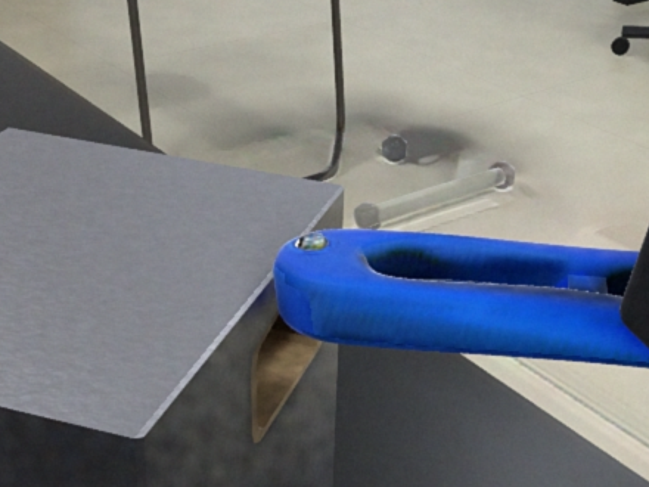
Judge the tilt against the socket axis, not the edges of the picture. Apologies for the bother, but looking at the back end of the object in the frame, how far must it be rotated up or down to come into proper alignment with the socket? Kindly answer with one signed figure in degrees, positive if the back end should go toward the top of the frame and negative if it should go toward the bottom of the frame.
-6.5°

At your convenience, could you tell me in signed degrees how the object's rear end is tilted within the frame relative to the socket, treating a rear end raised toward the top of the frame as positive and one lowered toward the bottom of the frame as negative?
+6.5°

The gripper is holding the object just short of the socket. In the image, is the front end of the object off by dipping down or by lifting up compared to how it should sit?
down

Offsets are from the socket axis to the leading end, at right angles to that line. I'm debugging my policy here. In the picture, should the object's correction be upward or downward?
Downward

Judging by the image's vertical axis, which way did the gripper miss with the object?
Up

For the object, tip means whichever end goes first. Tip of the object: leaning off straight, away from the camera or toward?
Away

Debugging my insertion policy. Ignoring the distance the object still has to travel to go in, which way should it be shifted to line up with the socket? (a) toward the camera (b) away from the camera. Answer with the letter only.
b
